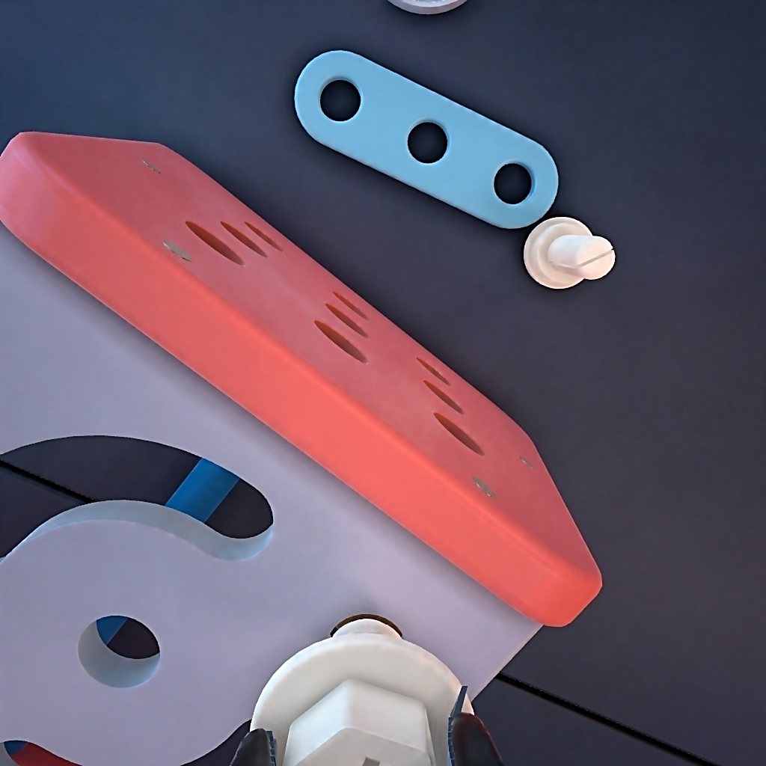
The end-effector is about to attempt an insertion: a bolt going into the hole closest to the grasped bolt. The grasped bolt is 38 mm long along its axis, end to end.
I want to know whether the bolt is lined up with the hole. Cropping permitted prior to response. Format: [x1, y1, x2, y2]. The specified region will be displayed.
[260, 456, 570, 766]
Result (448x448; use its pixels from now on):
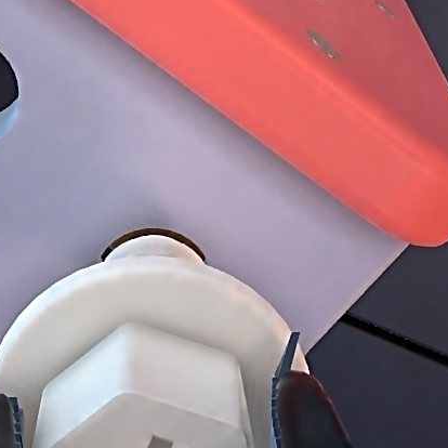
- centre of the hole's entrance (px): [152, 281]
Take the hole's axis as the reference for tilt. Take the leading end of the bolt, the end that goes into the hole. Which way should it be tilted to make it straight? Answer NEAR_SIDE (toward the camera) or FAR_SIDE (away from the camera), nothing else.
NEAR_SIDE
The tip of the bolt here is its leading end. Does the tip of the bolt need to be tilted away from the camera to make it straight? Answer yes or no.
no
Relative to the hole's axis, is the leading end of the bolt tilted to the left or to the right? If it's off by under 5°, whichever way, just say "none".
none
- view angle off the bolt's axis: 29°
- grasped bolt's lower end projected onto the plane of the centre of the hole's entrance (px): [151, 254]
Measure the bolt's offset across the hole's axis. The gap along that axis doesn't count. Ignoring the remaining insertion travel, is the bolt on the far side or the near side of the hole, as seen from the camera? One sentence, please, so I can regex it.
It is on the near side.
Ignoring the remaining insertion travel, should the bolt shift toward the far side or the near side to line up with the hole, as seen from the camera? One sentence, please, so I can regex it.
It should shift toward the far side.
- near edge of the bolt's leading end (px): [152, 230]
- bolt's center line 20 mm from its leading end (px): [147, 378]
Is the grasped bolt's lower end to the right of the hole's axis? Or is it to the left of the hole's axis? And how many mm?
0.3 mm left
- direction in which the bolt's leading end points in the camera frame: [-0.01, -0.15, 0.99]
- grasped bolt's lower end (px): [150, 278]
